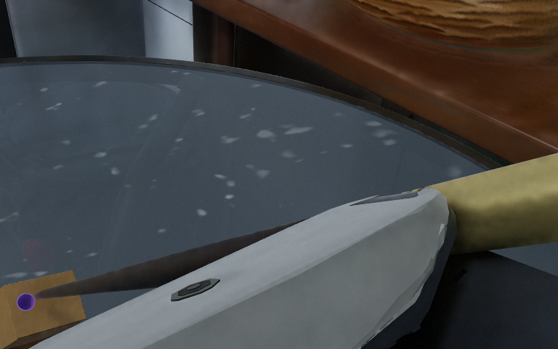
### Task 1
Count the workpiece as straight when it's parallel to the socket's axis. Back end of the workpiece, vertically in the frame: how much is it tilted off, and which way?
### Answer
12°, down
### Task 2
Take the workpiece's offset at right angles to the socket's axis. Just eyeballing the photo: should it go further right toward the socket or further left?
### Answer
It should go further left.
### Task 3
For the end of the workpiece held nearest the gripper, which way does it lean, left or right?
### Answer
left
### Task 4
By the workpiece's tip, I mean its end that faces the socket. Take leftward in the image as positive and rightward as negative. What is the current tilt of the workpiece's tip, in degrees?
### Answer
-2°
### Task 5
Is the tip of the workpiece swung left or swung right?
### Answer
It's swung right.
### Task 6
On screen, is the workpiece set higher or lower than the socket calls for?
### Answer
higher
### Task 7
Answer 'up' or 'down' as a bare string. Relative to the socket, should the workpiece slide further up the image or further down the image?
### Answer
down
